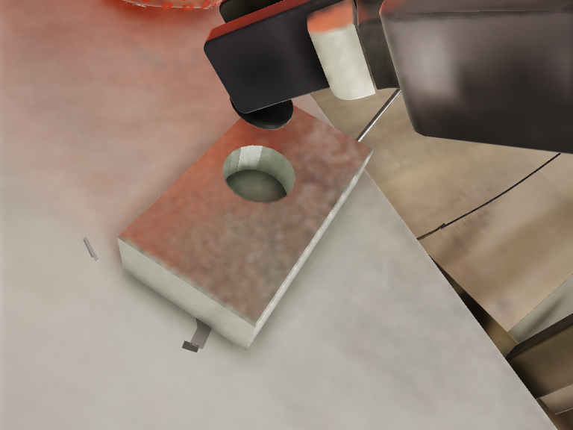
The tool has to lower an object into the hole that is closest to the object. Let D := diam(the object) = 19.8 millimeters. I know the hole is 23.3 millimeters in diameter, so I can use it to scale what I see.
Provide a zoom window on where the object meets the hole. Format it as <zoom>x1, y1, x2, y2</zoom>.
<zoom>140, 60, 320, 240</zoom>
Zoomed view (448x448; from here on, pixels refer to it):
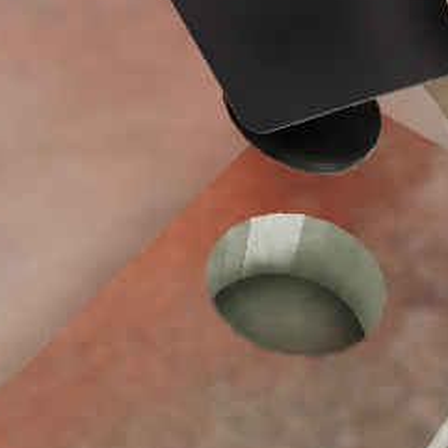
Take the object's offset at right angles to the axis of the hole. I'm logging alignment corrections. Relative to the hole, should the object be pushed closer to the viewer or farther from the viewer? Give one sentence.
It should be pushed closer to the viewer.
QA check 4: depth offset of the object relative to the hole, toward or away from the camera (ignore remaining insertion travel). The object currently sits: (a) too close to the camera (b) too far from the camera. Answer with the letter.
b
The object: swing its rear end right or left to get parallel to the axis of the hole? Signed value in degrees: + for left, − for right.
12.0
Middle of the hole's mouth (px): (296, 281)
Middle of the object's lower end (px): (298, 113)
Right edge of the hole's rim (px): (386, 301)
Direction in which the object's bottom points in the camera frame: [-0.40, 0.51, 0.77]
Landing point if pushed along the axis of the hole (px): (279, 212)
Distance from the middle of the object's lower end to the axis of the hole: 11.9 mm
